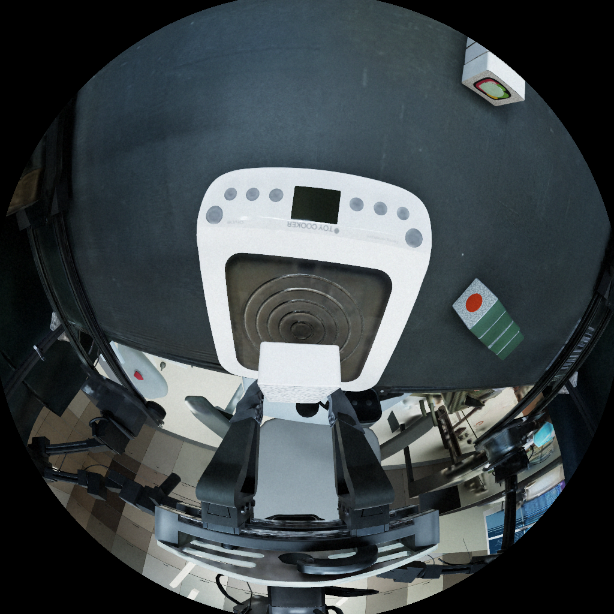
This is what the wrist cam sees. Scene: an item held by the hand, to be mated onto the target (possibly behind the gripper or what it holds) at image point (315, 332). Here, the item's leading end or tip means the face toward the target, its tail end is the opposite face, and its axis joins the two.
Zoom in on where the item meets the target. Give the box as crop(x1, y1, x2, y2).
crop(130, 70, 510, 450)
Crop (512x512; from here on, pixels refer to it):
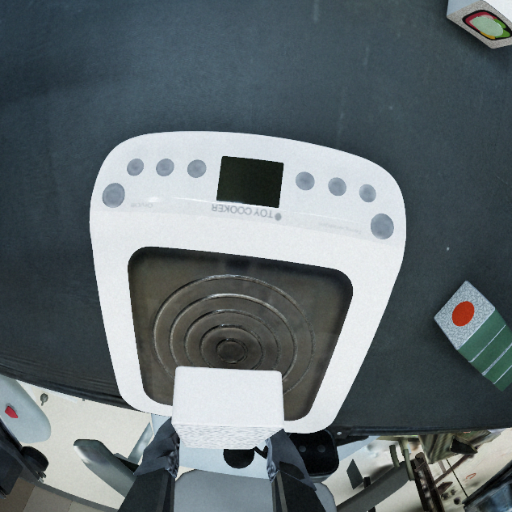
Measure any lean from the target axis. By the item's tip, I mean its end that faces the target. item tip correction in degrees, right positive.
7
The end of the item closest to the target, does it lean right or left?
It leans left.
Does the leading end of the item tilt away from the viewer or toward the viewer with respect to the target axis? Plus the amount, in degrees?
toward, 25°
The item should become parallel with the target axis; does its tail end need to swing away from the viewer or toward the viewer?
toward
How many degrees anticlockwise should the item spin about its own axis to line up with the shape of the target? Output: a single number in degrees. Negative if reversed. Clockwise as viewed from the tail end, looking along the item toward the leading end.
2
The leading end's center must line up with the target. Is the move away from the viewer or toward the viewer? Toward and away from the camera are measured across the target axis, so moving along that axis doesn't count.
away
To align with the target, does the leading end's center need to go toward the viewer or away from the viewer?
away
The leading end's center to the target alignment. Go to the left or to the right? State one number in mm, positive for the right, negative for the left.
10.5
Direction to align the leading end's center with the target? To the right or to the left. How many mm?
right, 10.5 mm
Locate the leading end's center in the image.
[223, 395]
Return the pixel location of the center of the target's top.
[249, 353]
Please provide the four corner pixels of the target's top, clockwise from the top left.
[122, 212], [406, 251], [326, 436], [146, 413]
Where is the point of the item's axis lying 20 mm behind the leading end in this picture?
[222, 438]
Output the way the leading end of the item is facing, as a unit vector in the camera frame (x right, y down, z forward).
[0.00, -0.86, 0.52]
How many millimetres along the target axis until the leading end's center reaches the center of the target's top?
35.4 mm
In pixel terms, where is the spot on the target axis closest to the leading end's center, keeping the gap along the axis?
[245, 401]
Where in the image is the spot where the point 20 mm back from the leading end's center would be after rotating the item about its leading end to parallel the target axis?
[217, 430]
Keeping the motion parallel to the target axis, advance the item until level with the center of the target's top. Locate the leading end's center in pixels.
[231, 346]
